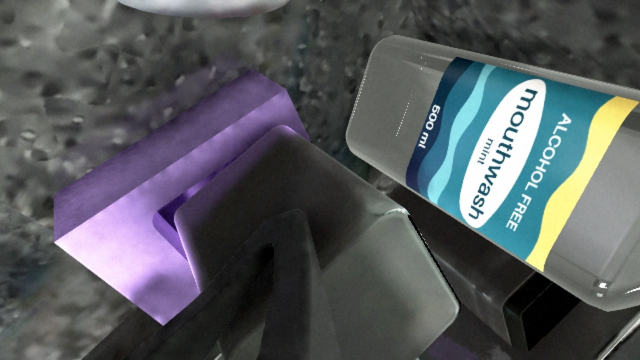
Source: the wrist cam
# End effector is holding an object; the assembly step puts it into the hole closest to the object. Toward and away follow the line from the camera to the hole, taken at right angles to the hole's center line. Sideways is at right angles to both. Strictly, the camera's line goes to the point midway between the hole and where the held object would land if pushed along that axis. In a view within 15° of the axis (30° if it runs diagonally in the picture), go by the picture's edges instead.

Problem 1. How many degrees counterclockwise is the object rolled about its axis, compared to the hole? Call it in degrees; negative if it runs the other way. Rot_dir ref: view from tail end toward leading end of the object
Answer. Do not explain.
+7
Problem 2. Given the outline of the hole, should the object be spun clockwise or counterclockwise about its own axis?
clockwise
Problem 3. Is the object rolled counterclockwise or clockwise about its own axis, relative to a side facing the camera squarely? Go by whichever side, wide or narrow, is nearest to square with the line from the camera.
counterclockwise
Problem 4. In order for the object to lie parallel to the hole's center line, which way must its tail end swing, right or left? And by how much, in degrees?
0°
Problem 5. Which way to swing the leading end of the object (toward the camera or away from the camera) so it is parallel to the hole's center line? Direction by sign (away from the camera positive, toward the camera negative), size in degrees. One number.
-5
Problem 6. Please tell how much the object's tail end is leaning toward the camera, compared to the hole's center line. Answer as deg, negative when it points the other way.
+5
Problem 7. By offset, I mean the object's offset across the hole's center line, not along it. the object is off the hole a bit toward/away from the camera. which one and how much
toward, 3.8 mm
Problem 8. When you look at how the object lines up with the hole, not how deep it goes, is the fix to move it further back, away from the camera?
Yes
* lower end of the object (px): [269, 213]
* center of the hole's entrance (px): [245, 221]
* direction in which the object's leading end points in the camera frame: [-0.46, -0.38, 0.80]
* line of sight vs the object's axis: 35°
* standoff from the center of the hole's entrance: 10.4 mm
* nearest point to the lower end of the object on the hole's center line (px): [253, 232]
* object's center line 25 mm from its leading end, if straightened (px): [292, 241]
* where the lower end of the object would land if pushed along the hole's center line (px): [261, 203]
